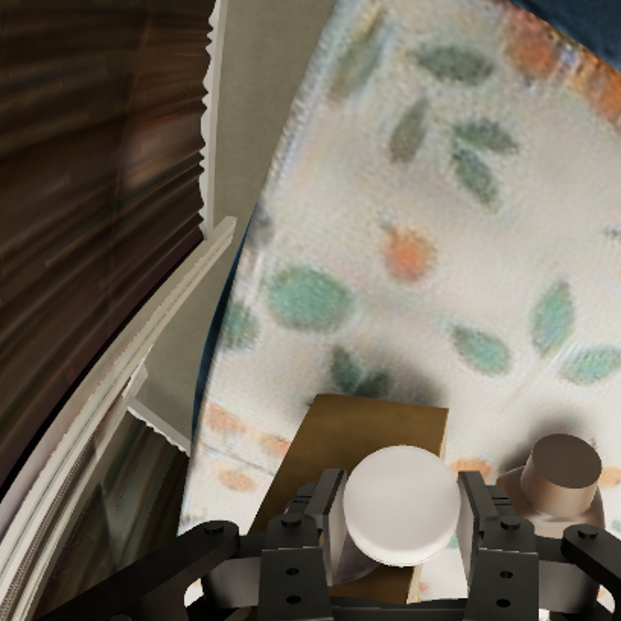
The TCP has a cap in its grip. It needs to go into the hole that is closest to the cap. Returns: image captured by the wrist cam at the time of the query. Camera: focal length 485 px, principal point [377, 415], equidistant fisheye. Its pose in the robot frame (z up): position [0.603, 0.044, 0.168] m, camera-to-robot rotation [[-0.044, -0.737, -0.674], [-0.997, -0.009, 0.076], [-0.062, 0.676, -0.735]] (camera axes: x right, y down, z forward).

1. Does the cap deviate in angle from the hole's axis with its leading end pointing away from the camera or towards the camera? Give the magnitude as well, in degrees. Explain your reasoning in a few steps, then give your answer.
If it were straight, the cap would be seen about 36° from end-on
It's seen about 16° from end-on
Its back end leans 36 - 16 = 20° towards the camera, so its leading end points away from the camera
So: 20° away
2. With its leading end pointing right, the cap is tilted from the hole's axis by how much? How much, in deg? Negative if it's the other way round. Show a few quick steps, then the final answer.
Leading end at [401, 510]
10 mm back along its center line: [401, 502]
If it were straight, that would be at [401, 492]
The difference has a component of 1.3 px left
At about 3.18 px/mm, that's 1.3 / 3.18 = 0.4 mm
Its back end leans asin(0.4 / 10) = 2° that way, so its leading end points right
So: 2
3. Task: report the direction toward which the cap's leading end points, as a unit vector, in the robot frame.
[-0.94, 0.02, -0.35]
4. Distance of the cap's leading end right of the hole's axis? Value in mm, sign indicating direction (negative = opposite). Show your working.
Leading end at [401, 510], hole at [333, 530]
Gap along the axis ≈ 9.4 mm
Pushed straight in, it lands at [402, 526]
Its miss has a component of 69.0 px right
Scale that way ≈ 2.89 px/mm
Offset = 69.0 / 2.89 = 23.9 mm
So: 23.9
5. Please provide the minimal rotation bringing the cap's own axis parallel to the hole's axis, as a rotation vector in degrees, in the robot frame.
[0, 21, 1]
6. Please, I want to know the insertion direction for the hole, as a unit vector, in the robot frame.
[-1.00, 0.00, 0.00]
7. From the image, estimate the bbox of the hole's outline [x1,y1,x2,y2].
[277, 485, 390, 580]
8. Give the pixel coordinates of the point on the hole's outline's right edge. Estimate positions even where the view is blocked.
[390, 524]
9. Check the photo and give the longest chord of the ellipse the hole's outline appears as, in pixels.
114
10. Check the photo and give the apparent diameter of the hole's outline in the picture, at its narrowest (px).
93
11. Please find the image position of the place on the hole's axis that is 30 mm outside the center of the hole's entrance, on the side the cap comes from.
[321, 474]
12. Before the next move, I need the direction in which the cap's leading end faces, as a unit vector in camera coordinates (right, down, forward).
[0.05, 0.45, 0.89]
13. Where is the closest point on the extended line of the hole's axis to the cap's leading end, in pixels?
[329, 514]
